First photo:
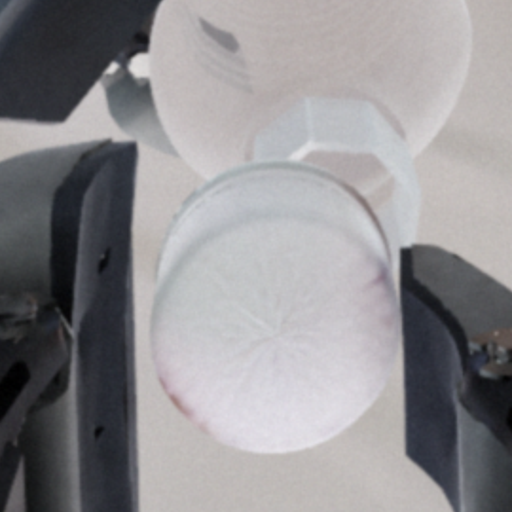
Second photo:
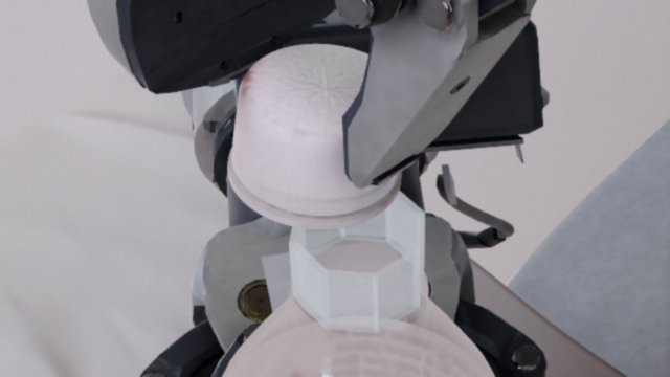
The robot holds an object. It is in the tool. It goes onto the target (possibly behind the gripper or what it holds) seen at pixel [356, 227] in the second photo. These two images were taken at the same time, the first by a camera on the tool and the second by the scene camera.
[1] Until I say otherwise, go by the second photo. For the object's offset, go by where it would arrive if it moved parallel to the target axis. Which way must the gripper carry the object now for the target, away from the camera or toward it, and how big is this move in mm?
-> Toward the camera, 5.6 mm.
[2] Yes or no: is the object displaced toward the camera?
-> No
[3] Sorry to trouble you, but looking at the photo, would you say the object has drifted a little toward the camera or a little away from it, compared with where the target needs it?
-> away
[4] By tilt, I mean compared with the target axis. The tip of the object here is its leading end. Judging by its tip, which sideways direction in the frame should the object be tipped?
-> Right
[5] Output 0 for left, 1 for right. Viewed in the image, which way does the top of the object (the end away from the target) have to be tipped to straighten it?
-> 0
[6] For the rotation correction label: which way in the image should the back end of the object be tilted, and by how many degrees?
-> Left, 6°
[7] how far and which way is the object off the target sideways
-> 7.8 mm left
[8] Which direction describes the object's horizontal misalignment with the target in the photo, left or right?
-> Left
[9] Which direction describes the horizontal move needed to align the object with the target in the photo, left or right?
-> Right
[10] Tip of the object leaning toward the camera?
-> Yes
